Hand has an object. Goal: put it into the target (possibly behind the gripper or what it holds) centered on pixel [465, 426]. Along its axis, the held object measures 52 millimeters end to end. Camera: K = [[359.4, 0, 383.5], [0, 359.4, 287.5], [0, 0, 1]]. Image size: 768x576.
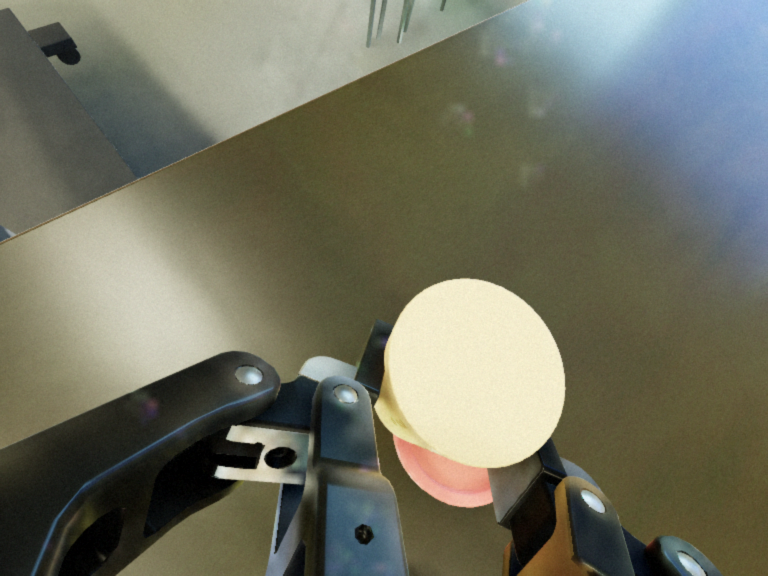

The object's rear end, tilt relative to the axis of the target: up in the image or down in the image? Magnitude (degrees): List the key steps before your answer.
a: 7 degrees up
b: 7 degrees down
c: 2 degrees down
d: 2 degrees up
Leading end at [420, 389]
50 mm back along its center line: [476, 365]
If it were straight, that would be at [471, 374]
The difference has a component of 8.8 px up in the image
At about 4.13 px/mm, that's 8.8 / 4.13 = 2.1 mm
Its rear end leans asin(2.1 / 50) = 2° that way, so its leading end points down in the image
Answer: d
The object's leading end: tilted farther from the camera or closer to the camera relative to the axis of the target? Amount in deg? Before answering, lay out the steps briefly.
If it were straight, the object would be seen about 15° from end-on
It's seen about 18° from end-on
Its rear end leans 18 - 15 = 3° farther from the camera, so its leading end points closer to the camera
Answer: Closer, 3 degrees
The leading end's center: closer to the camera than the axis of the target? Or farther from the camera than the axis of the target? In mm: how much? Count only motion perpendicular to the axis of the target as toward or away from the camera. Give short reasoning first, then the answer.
Leading end at [420, 389], target at [465, 426]
Gap along the axis ≈ 3.1 mm
Pushed straight in, it lands at [418, 390]
Its miss has a component of 42.6 px closer to the camera
Scale that way ≈ 2.51 px/mm
Offset = 42.6 / 2.51 = 17.0 mm
Answer: Closer, 17.0 mm
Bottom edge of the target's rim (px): [475, 494]
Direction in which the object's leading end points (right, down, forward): [-0.19, 0.38, 0.91]
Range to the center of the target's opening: 15.0 cm
